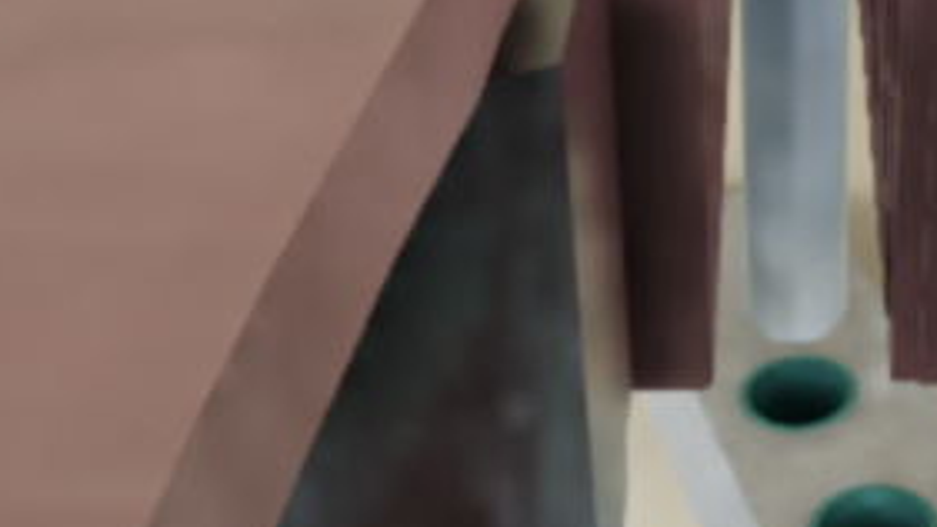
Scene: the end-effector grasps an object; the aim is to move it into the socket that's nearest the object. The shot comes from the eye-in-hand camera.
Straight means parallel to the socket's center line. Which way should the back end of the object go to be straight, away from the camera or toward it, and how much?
Away from the camera, 5 degrees.
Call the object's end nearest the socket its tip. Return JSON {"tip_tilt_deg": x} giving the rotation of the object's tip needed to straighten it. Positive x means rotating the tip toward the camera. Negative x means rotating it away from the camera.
{"tip_tilt_deg": 5}
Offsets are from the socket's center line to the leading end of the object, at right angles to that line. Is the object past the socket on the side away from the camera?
No
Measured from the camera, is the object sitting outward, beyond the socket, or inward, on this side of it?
Inward
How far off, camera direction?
3.2 mm too close to the camera.
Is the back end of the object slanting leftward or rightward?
It slants rightward.
